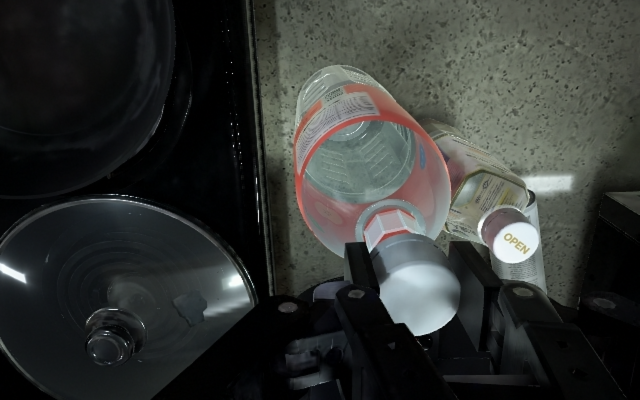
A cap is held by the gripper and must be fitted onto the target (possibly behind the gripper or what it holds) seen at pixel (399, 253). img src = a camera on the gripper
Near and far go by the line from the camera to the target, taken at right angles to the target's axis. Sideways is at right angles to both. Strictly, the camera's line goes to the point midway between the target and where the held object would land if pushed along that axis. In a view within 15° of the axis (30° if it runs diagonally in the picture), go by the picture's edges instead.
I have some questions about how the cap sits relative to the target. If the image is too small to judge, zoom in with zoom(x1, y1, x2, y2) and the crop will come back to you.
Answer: zoom(300, 180, 450, 330)
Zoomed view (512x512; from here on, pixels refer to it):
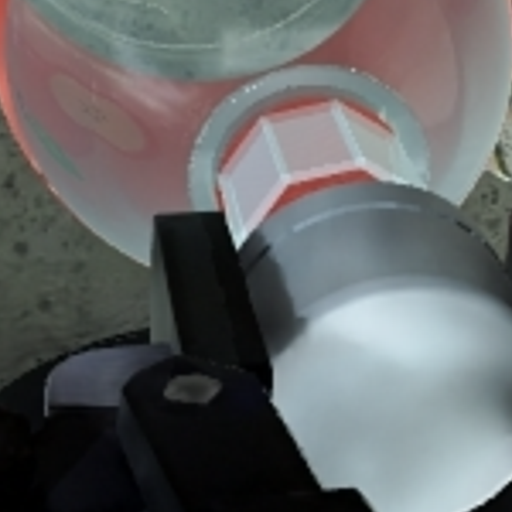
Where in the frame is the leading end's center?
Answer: (359, 305)
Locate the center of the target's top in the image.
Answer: (338, 251)
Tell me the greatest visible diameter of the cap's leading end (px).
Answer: 288 px
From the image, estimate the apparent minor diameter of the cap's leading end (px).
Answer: 240 px
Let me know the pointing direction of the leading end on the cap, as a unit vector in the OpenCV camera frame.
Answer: [-0.04, -0.40, 0.92]
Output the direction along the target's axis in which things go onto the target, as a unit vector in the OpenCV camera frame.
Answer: [-0.04, -0.38, 0.92]
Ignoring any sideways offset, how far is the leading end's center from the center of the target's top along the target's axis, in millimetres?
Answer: 21 mm
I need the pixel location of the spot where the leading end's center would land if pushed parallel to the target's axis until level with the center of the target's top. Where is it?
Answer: (323, 213)
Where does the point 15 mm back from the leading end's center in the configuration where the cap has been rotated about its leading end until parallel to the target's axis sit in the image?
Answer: (389, 383)
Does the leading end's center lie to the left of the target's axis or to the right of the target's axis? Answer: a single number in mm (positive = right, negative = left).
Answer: 0
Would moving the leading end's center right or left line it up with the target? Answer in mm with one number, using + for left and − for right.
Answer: 0
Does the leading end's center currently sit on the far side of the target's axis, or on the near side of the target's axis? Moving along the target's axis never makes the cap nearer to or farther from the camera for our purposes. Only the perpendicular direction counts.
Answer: near side
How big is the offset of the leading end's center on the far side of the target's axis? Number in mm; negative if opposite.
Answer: -6
